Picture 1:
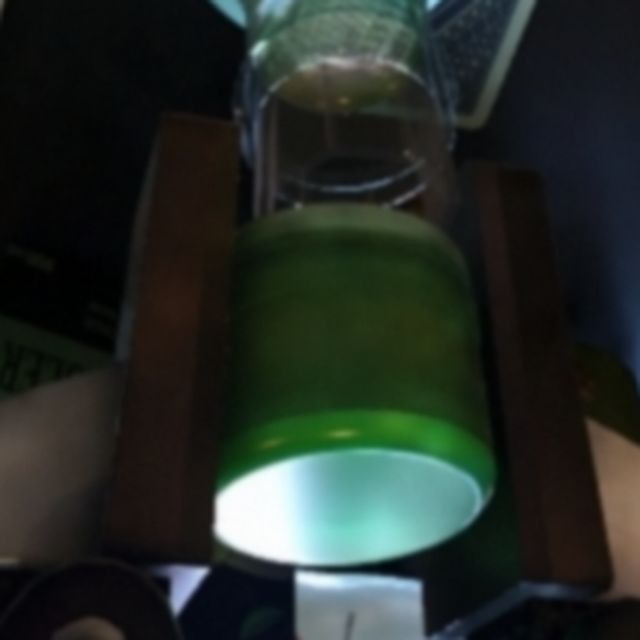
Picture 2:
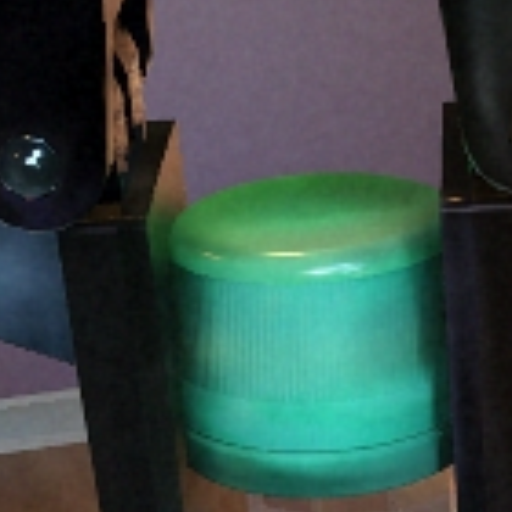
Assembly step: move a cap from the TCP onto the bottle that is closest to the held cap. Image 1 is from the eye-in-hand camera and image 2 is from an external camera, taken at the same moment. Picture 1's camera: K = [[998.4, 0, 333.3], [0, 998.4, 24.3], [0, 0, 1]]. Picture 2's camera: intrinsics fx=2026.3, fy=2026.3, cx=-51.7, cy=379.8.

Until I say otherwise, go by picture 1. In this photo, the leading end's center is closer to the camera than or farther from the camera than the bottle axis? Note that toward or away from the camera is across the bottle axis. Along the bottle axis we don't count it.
Farther
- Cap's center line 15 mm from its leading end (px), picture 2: [314, 273]
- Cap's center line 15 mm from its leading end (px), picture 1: [340, 441]
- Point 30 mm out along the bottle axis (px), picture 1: [385, 521]

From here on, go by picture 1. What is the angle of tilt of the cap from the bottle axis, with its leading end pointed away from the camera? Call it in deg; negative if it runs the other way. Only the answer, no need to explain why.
-8.5
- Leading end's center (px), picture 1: [331, 285]
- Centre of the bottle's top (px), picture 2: [356, 485]
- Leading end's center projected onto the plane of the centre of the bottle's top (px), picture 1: [328, 242]
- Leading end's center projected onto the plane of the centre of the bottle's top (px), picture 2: [330, 497]
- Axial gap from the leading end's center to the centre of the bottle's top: 5.5 mm
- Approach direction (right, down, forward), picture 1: [-0.05, -0.55, 0.84]
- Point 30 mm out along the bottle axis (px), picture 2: [326, 149]
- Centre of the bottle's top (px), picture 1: [357, 223]
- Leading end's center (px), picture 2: [324, 436]

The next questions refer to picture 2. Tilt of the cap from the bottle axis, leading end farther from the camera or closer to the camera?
Farther
